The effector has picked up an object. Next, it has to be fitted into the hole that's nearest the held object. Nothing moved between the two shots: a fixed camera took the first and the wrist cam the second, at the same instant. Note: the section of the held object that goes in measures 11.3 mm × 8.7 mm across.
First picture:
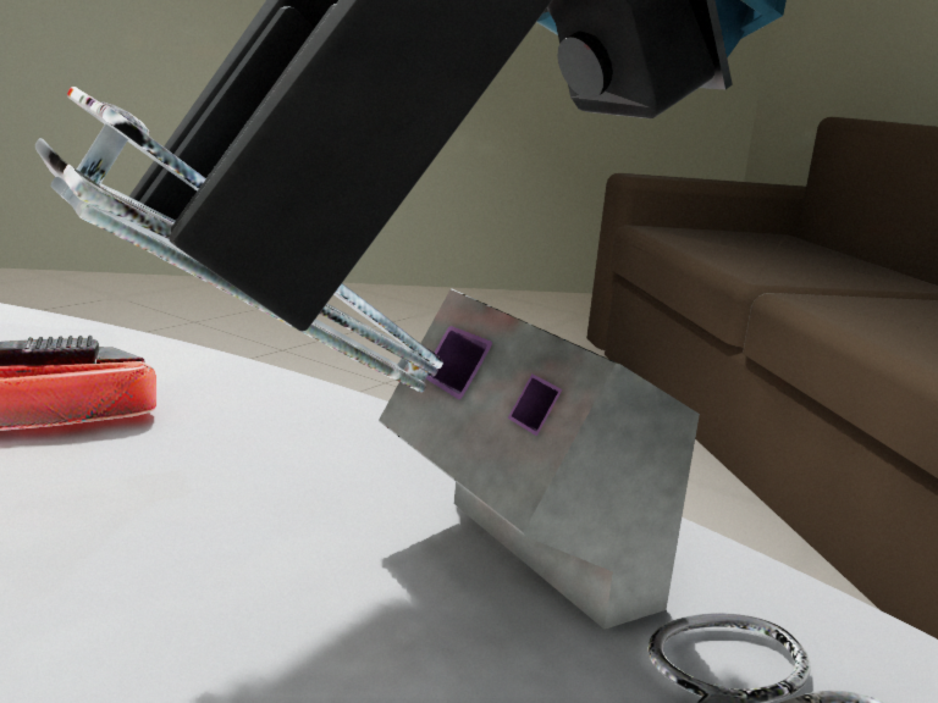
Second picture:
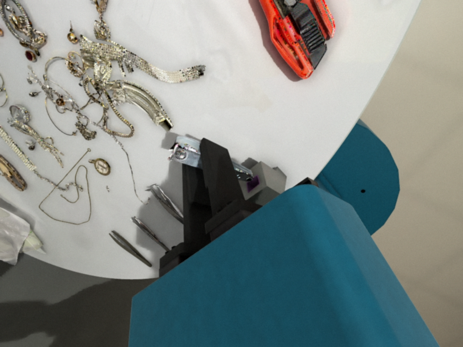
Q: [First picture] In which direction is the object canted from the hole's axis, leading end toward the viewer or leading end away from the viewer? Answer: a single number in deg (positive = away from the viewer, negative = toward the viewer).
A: 4
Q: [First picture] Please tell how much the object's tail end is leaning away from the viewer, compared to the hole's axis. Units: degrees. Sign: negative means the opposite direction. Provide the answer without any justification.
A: -4
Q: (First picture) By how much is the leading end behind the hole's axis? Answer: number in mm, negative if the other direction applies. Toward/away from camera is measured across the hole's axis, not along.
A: 1.8
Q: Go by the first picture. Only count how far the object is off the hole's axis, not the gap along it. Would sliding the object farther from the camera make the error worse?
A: Yes
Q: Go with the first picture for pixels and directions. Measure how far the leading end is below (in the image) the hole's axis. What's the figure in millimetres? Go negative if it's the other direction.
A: 4.6
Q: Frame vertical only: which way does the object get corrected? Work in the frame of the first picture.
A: Toward the top
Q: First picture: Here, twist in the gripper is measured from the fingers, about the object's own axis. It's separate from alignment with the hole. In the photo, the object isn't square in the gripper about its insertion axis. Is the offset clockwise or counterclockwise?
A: Clockwise
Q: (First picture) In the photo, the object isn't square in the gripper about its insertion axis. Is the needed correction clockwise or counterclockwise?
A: Counterclockwise
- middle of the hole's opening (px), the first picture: (456, 359)
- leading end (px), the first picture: (430, 373)
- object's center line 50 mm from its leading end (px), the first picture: (216, 239)
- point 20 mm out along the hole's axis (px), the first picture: (375, 316)
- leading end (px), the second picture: (251, 177)
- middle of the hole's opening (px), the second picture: (252, 183)
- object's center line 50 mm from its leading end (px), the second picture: (204, 157)
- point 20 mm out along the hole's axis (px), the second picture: (236, 174)
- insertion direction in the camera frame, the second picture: [0.74, 0.41, 0.53]
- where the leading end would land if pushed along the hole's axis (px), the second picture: (253, 178)
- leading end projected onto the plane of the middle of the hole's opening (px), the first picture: (439, 378)
